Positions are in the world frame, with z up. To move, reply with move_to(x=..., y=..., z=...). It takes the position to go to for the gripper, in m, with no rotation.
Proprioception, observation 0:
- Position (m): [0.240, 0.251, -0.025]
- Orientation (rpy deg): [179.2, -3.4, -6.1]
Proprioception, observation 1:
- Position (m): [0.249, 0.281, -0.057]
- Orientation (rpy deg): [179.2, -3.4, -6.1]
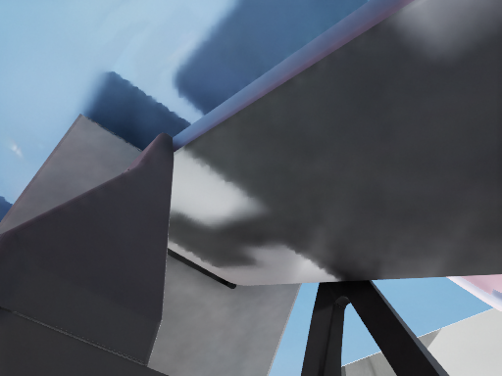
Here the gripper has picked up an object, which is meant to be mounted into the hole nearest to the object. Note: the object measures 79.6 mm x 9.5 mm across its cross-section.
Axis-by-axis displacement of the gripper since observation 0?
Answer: [0.009, 0.030, -0.032]
